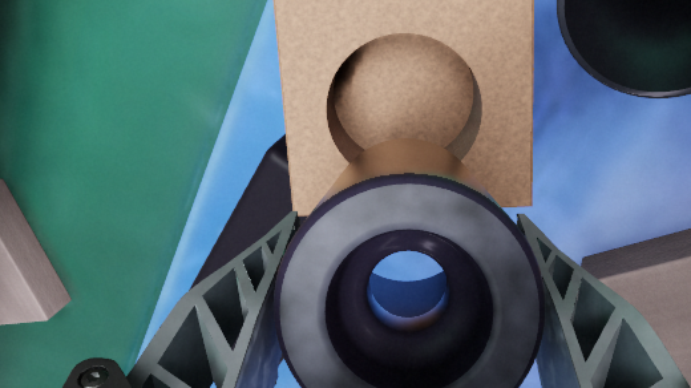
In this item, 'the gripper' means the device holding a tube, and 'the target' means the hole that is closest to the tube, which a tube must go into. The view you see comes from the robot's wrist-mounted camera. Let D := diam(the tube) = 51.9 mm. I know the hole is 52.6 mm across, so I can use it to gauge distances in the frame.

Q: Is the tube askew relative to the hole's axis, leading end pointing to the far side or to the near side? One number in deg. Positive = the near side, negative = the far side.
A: -12
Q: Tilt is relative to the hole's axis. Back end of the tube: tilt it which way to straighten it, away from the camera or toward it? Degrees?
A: Away from the camera, 12°
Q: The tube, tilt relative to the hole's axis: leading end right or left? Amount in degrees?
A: 0 degrees
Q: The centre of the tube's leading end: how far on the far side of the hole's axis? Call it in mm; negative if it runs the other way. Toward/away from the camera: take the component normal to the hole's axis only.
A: 34.8
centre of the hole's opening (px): (404, 111)
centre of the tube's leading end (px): (406, 213)
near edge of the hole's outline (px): (401, 33)
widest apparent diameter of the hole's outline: 156 px
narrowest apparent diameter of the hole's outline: 151 px
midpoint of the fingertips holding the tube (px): (407, 237)
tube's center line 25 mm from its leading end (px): (406, 226)
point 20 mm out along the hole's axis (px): (404, 126)
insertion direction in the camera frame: [0.02, -0.28, 0.96]
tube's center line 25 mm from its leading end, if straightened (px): (407, 243)
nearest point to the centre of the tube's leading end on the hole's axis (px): (404, 115)
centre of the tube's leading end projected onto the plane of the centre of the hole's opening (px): (405, 207)
